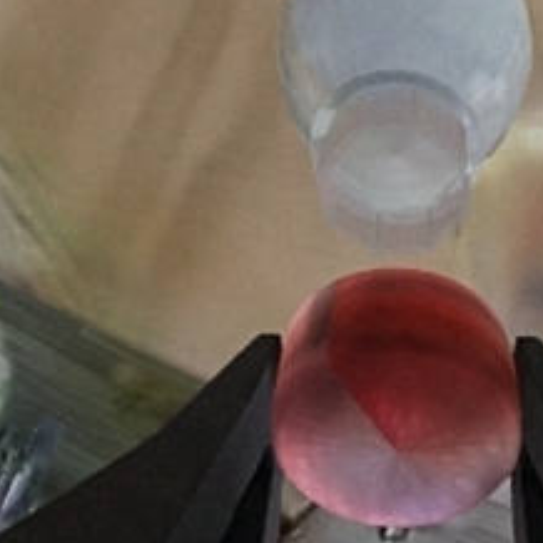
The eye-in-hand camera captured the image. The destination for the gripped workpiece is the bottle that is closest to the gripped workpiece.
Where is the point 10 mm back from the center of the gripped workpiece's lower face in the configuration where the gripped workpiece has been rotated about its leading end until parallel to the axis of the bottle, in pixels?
[396, 416]
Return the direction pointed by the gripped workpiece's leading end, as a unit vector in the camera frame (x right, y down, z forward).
[-0.01, -0.42, 0.91]
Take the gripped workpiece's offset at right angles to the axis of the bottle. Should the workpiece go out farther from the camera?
No
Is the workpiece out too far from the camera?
Yes
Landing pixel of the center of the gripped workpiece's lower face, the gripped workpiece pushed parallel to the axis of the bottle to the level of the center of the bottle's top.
[402, 228]
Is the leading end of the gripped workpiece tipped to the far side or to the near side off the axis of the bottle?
Far side
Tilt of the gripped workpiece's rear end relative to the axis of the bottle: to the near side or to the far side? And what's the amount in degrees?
3° to the near side
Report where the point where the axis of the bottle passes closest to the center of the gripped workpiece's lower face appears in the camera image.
[386, 326]
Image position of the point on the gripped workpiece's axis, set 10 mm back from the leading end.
[397, 413]
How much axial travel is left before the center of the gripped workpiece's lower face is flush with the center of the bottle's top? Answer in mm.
34.6 mm
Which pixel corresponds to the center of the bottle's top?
[393, 192]
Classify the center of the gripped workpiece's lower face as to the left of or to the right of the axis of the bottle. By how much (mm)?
1.7 mm right
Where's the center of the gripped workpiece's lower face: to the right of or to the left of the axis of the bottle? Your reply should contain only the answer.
Right
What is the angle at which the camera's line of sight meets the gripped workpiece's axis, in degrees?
39
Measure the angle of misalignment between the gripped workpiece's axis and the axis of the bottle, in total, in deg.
4
